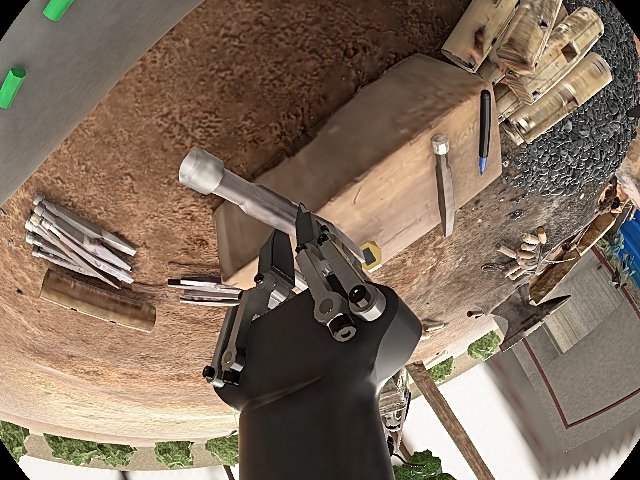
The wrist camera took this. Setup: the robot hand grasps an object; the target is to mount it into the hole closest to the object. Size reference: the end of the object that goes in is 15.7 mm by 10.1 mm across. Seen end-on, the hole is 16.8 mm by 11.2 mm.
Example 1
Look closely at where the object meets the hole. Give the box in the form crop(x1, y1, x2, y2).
crop(320, 210, 420, 310)
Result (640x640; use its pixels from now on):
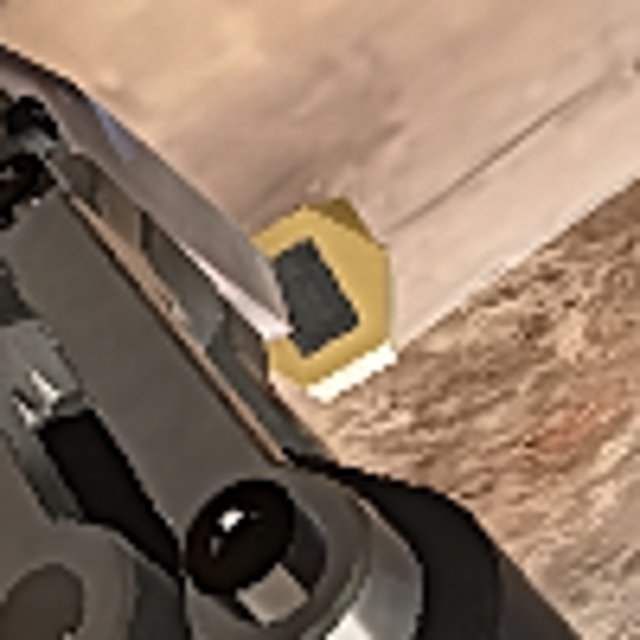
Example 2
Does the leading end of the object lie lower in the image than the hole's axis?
Yes
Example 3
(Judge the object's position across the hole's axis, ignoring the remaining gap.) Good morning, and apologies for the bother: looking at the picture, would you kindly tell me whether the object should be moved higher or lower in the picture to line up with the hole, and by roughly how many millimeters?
Higher, by 2.9 mm
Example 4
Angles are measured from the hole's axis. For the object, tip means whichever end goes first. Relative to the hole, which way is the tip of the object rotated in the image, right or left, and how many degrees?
Right, 15 degrees
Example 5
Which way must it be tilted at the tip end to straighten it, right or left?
left
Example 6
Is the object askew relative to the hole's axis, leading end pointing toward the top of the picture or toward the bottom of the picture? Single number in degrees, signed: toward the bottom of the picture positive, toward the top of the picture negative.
6
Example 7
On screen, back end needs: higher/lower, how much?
Lower, 6°
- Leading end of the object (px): (268, 299)
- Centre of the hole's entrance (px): (306, 296)
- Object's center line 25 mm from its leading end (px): (209, 267)
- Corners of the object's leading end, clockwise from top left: (241, 267), (269, 253), (296, 332), (267, 345)
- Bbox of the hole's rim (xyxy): [258, 243, 355, 351]
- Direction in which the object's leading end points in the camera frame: [0.51, 0.26, 0.82]
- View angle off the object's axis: 25 degrees
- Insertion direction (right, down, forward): [0.27, 0.17, 0.95]
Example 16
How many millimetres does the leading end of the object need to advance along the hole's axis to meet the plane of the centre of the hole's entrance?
Unclear from nearly end-on: roughly 9 to 41 mm. A side view would settle it.
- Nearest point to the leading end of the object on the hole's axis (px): (292, 281)
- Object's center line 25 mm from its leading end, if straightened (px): (249, 282)
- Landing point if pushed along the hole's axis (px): (284, 313)
